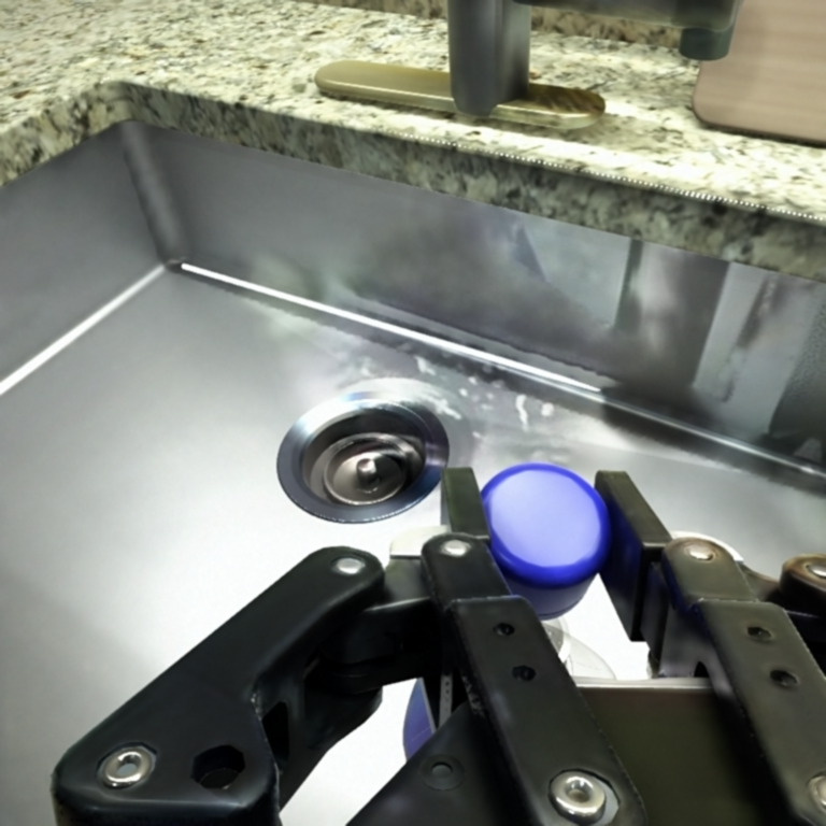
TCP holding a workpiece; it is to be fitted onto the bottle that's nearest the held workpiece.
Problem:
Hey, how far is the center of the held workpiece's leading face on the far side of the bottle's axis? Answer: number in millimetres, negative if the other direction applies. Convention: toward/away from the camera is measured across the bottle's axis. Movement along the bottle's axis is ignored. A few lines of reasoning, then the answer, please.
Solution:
Leading end at (528, 560), bottle at (522, 633)
Gap along the axis ≈ 31.7 mm
Pushed straight on, it lands at (523, 624)
Its miss has a component of 9.4 px further from the camera
Scale that way ≈ 3.44 px/mm
Offset = 9.4 / 3.44 = 2.7 mm
Answer: 2.7

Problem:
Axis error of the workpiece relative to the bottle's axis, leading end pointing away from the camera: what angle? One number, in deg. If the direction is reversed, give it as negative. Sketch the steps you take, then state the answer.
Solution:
Leading end at (528, 560)
20 mm back along its center line: (543, 521)
If it were straight, that would be at (532, 510)
The difference has a component of 8.6 px nearer to the camera
At about 3.77 px/mm, that's 8.6 / 3.77 = 2.3 mm
Its top leans asin(2.3 / 20) = 7° that way, so its leading end points further from the camera
Answer: 7

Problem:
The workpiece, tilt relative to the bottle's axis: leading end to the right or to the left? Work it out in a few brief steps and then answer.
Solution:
Leading end at (528, 560)
20 mm back along its center line: (543, 521)
If it were straight, that would be at (532, 510)
The difference has a component of 11.5 px to the right
At about 4.7 px/mm, that's 11.5 / 4.7 = 2.4 mm
Its top leans asin(2.4 / 20) = 7° that way, so its leading end points to the left
Answer: left
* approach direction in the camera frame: [0.08, 0.69, 0.72]
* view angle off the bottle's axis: 27°
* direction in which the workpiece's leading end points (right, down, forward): [-0.03, 0.59, 0.81]
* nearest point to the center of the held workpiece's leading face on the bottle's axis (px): (527, 570)
